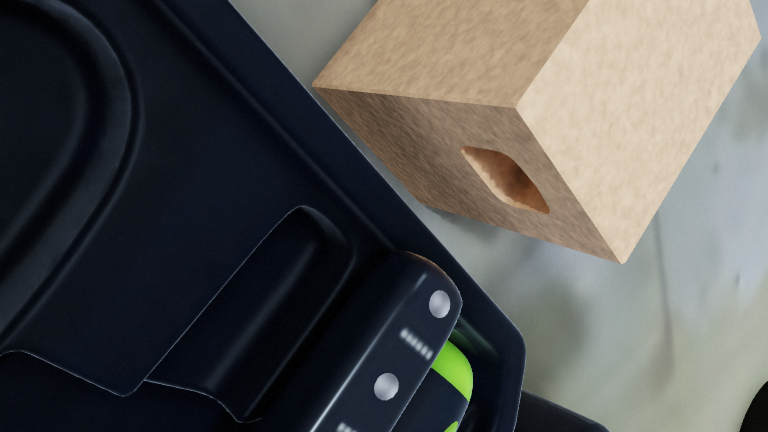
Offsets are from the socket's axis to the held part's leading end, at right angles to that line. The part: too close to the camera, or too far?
Too close
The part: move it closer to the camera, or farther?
Farther
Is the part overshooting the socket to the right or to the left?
left
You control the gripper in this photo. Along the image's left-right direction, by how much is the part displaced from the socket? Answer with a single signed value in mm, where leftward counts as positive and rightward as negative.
+1.9 mm
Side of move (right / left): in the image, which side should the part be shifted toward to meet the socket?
Right
